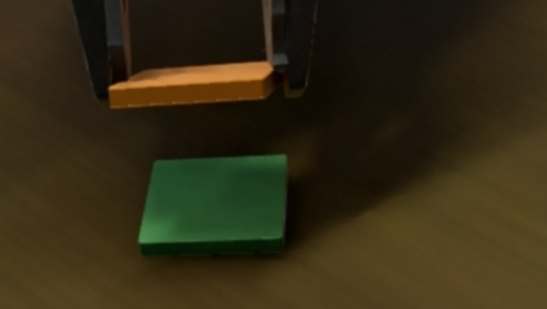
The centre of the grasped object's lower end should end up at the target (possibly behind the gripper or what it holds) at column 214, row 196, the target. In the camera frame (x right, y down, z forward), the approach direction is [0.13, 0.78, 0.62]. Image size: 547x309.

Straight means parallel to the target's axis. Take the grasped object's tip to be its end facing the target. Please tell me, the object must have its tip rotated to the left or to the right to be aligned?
To the right.
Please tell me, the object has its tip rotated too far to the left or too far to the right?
Too far to the left.
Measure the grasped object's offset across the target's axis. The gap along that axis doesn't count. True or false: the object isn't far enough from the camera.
True
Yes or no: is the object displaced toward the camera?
Yes
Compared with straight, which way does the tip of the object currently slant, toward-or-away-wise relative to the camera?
Toward the camera
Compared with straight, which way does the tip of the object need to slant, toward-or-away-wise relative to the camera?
Away from the camera
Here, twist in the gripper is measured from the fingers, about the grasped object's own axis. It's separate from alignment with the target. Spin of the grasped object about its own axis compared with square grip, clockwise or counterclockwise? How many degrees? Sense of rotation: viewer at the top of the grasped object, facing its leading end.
12° clockwise
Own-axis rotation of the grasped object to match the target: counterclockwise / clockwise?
Counterclockwise
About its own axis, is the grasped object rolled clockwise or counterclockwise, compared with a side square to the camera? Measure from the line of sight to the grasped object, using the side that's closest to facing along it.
Clockwise
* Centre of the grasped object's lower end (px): [201, 93]
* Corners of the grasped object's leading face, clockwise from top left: [109, 108], [145, 88], [286, 79], [265, 99]
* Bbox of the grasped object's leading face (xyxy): [109, 79, 286, 108]
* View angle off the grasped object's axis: 83°
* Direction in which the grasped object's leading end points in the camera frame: [0.09, 0.97, 0.24]
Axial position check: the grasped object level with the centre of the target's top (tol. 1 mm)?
No
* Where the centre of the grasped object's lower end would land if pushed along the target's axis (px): [215, 206]
